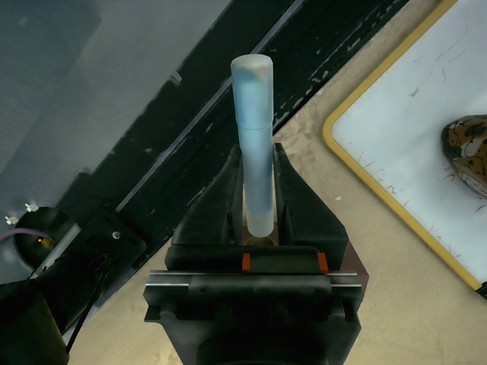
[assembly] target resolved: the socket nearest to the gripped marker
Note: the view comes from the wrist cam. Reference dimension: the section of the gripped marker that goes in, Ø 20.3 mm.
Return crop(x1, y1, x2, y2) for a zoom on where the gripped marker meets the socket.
crop(210, 150, 340, 280)
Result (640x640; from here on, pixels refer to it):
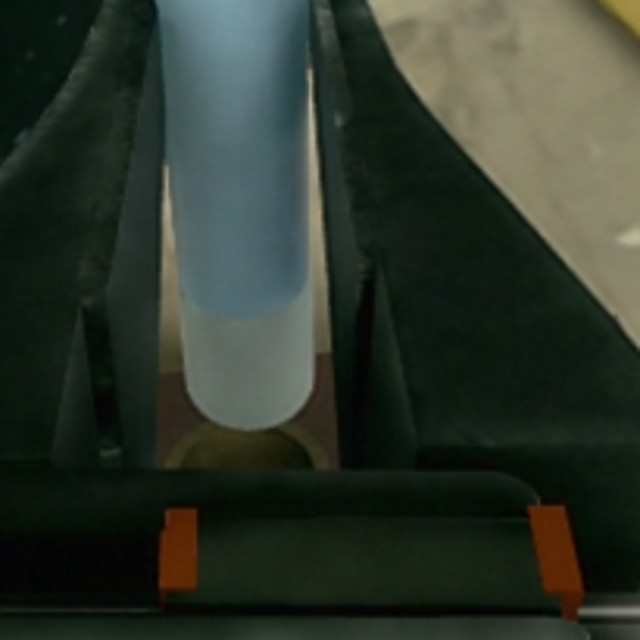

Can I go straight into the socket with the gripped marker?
Not yet. Swing the gripped marker's back end 4.3° to the far side, pivoting on its leading end. Move the gripped marker 2.1 mm left and 2.2 mm to the near side. Then guide it straight in.

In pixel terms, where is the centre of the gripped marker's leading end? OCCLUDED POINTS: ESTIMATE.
(250, 384)

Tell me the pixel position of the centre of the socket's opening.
(245, 475)

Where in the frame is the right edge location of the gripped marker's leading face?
(312, 380)

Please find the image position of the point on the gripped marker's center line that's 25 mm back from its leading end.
(243, 274)

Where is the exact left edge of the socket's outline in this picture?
(176, 480)

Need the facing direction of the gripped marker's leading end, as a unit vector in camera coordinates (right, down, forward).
[0.08, 0.77, 0.63]

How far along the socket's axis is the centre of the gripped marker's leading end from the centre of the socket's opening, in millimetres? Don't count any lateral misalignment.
18.7 mm

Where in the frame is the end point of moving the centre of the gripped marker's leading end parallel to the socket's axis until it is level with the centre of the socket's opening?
(257, 463)

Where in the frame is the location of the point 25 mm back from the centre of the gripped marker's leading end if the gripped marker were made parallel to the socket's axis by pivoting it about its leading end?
(239, 265)

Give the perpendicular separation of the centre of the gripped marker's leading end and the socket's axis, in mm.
3.0
